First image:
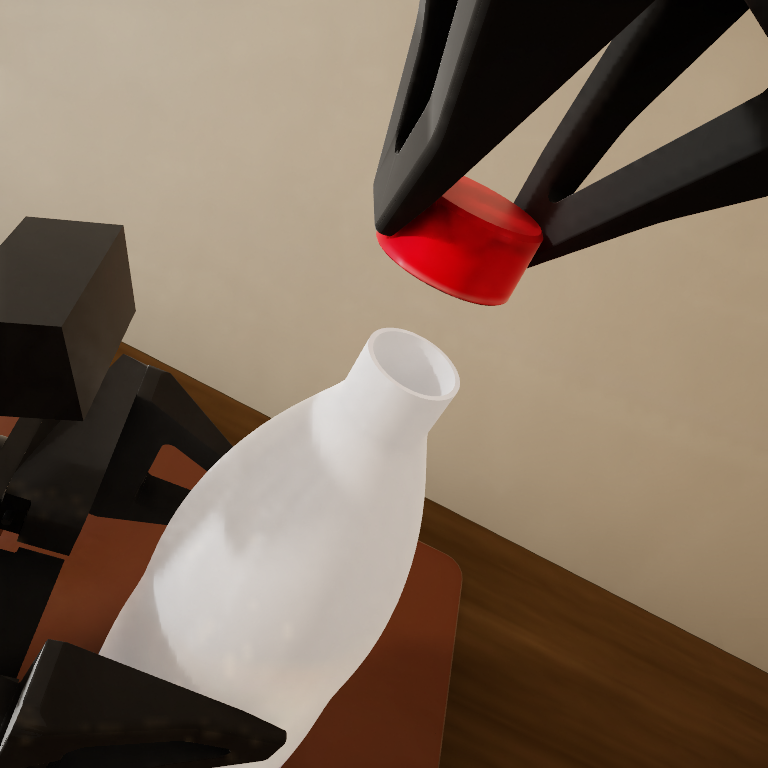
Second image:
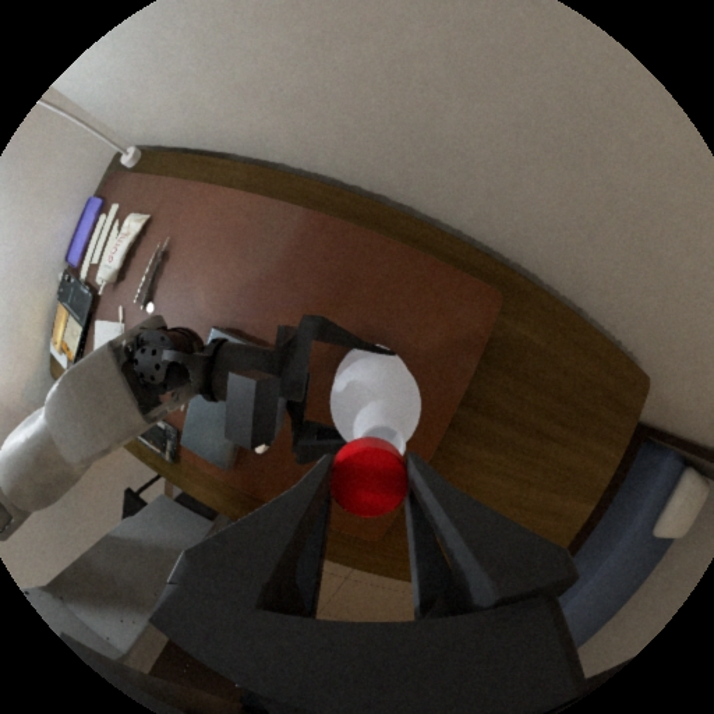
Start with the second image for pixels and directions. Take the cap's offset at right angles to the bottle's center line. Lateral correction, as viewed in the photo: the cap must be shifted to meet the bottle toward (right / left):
Right
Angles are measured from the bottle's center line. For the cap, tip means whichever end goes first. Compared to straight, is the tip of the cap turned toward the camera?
No
